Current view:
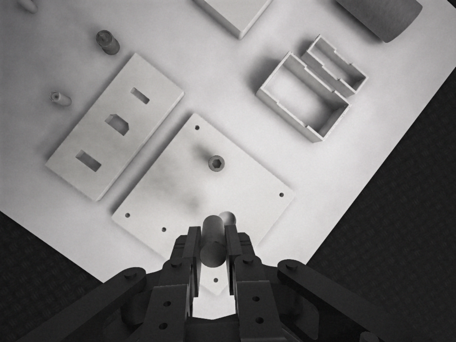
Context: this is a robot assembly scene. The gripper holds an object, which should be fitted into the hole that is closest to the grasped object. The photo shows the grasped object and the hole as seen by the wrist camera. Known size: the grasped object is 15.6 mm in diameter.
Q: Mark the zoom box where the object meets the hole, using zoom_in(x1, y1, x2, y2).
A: zoom_in(160, 180, 260, 280)
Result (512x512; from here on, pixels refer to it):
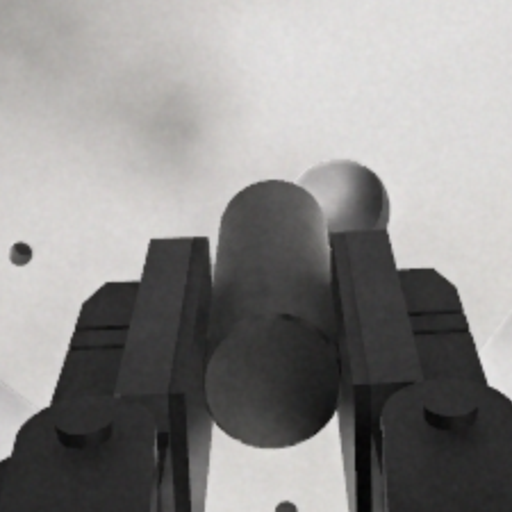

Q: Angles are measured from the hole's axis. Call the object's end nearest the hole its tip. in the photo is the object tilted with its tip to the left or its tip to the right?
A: right

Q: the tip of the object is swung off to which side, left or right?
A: right

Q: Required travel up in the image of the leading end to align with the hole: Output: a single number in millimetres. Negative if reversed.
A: -2.2

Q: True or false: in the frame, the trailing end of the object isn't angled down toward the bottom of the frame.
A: False

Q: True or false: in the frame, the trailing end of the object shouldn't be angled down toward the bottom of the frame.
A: True

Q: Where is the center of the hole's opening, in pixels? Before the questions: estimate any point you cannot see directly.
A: [337, 211]

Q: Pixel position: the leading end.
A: [273, 230]

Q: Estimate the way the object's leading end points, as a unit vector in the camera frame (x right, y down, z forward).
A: [-0.06, -0.13, 0.99]

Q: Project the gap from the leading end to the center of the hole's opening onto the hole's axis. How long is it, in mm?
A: Unclear from nearly end-on: about 6 to 28 mm. A side view would settle it.

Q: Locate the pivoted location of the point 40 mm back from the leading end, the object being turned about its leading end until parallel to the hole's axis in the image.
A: [284, 313]

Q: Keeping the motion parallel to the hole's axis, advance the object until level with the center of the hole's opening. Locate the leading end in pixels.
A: [268, 199]
